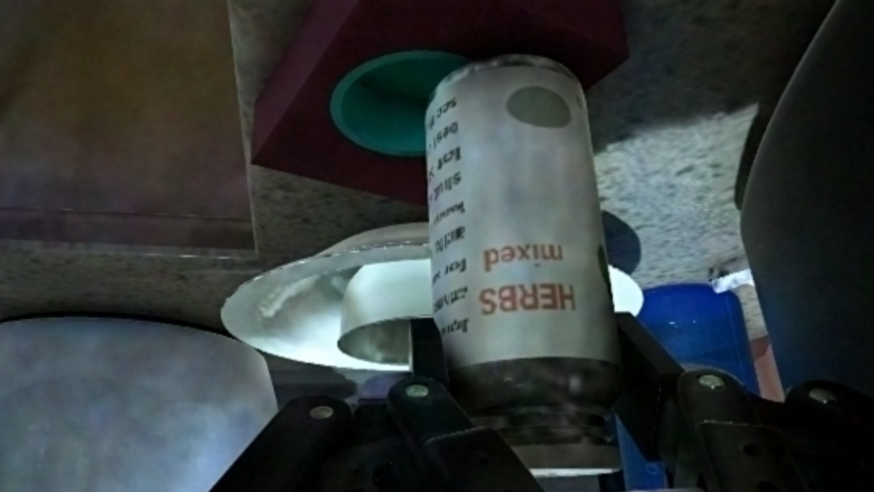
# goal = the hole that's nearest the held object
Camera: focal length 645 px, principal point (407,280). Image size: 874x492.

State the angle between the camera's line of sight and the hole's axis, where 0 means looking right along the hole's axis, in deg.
55 deg
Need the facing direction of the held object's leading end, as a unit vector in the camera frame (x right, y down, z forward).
[-0.02, -0.94, 0.34]
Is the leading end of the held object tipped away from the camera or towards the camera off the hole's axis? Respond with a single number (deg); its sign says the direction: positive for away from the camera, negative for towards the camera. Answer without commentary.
-1
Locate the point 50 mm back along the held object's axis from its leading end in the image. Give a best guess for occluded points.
(516,258)
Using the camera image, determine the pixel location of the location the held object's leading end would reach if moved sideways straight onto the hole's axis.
(418,115)
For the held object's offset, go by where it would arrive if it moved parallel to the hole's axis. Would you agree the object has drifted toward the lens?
Yes
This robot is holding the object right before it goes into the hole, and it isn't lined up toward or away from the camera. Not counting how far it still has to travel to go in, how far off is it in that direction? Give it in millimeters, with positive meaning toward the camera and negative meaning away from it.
+4.2 mm
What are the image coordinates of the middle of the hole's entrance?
(417,110)
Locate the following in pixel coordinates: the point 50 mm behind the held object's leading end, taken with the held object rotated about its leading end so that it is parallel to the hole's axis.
(517,257)
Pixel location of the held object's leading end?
(502,99)
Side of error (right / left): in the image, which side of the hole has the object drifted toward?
Right
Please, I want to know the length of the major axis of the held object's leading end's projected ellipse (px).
150 px
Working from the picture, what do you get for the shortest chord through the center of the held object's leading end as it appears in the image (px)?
88 px
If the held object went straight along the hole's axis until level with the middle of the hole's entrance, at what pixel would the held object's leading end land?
(502,93)
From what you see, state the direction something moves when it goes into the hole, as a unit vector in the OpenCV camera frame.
[-0.03, -0.94, 0.35]
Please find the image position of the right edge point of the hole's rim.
(494,103)
